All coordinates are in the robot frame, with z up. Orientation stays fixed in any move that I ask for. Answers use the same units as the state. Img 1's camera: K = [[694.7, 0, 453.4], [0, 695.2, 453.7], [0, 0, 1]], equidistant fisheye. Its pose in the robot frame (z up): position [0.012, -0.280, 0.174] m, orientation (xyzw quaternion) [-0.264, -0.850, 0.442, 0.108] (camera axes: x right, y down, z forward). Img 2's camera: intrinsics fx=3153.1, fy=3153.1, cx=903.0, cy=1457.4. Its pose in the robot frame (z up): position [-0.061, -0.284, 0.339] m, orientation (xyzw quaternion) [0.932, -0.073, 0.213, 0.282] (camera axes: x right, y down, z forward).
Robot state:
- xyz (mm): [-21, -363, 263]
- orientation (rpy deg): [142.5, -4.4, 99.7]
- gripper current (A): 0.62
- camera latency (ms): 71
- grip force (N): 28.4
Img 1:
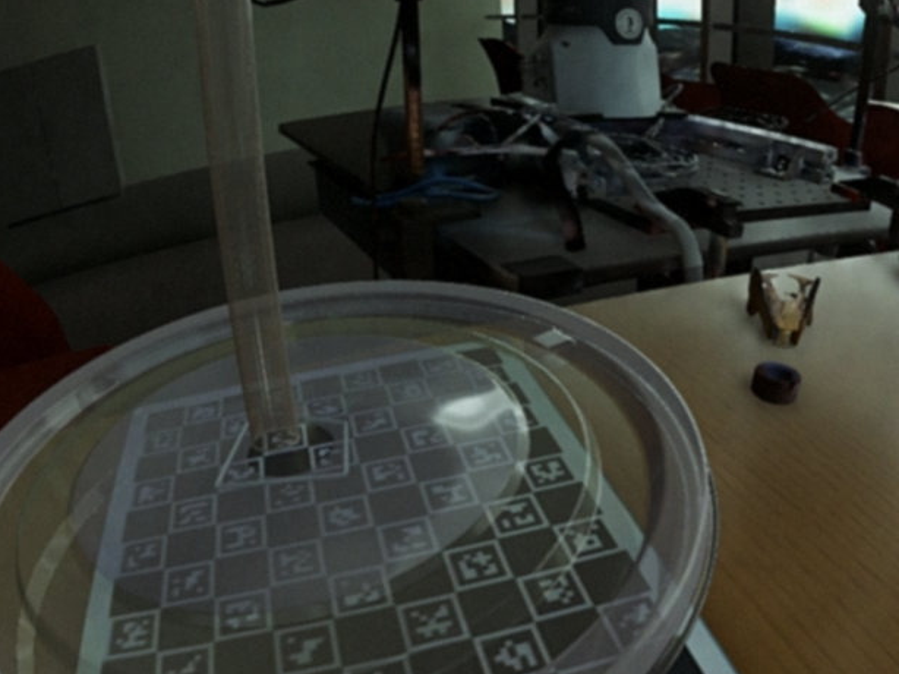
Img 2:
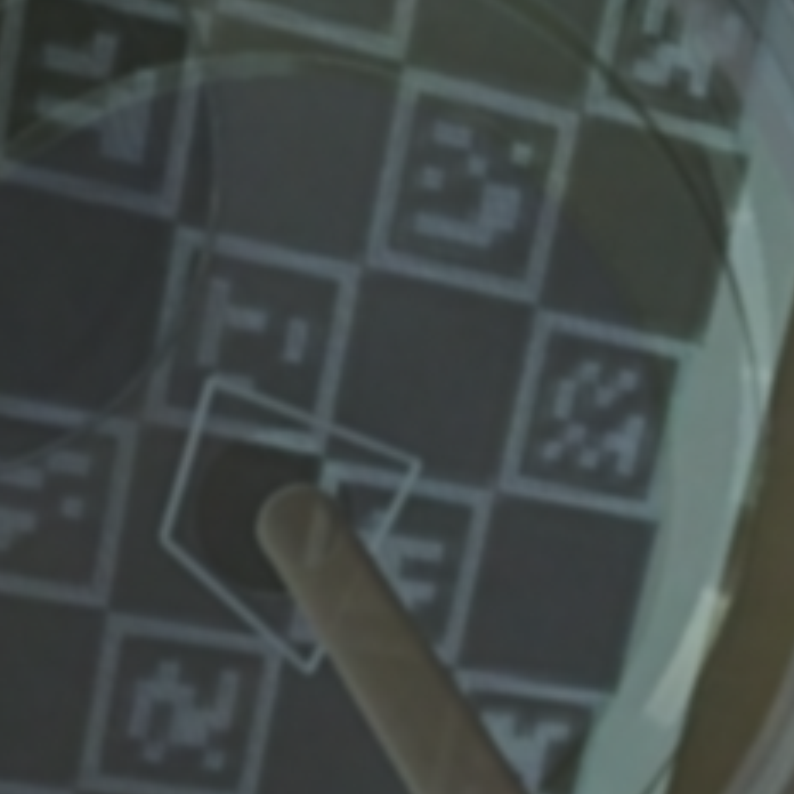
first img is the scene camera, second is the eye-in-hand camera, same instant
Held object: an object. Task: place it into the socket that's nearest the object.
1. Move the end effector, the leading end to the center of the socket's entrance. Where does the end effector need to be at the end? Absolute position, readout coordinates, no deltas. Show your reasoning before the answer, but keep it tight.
Now at [-21, -363, 263]
Move by [0, 0, -1]
x: -21 + 0 = -21
y: -363 + 0 = -363
z: 263 - 1 = 262
=> [-21, -363, 262]
